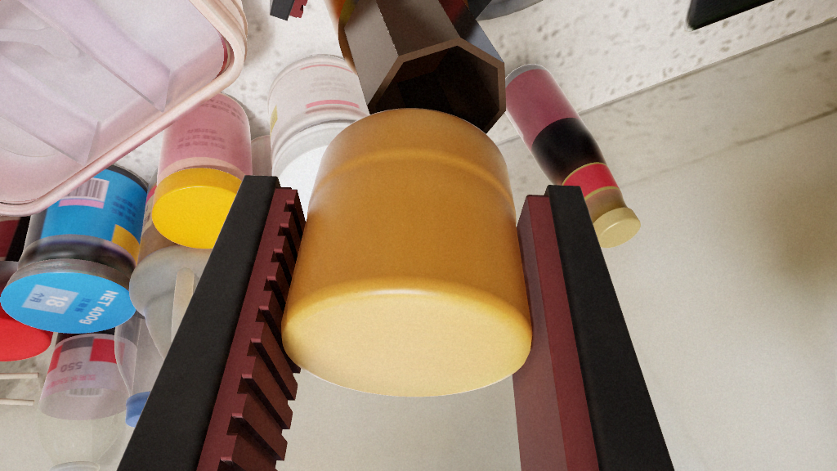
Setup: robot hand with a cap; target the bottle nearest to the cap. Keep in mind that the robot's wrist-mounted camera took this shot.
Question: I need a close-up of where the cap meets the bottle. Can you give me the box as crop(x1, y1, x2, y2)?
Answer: crop(210, 0, 660, 450)
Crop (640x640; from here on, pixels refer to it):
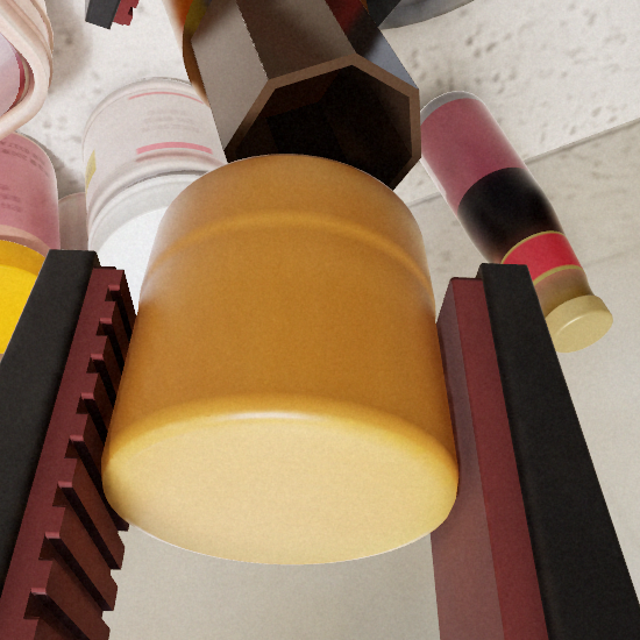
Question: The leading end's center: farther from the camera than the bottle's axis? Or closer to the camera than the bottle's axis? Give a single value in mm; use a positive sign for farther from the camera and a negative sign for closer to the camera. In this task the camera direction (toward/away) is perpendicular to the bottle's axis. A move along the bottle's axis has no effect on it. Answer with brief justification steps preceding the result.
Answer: Leading end at (289, 262), bottle at (327, 155)
Gap along the axis ≈ 14.8 mm
Pushed straight on, it lands at (264, 187)
Its miss has a component of 5.7 px farther from the camera
Scale that way ≈ 5.78 px/mm
Offset = 5.7 / 5.78 = 1.0 mm
=> +1.0
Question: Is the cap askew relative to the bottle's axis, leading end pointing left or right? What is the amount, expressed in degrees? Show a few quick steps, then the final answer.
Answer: Leading end at (289, 262)
30 mm back along its center line: (280, 486)
If it were straight, that would be at (361, 477)
The difference has a component of 77.5 px left
At about 10.27 px/mm, that's 77.5 / 10.27 = 7.5 mm
Its rear end leans asin(7.5 / 30) = 14° that way, so its leading end points right
=> Right, 14°
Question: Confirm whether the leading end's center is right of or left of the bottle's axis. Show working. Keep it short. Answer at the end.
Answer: Leading end at (289, 262), bottle at (327, 155)
Gap along the axis ≈ 14.8 mm
Pushed straight on, it lands at (264, 187)
Its miss has a component of 69.9 px left
Scale that way ≈ 7.38 px/mm
Offset = 69.9 / 7.38 = 9.5 mm
=> Left
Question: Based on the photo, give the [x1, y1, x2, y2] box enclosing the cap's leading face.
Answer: [155, 151, 424, 343]
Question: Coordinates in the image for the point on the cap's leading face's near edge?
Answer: (244, 155)
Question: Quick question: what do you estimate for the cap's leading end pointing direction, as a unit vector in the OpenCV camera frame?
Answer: [0.02, -0.78, 0.62]
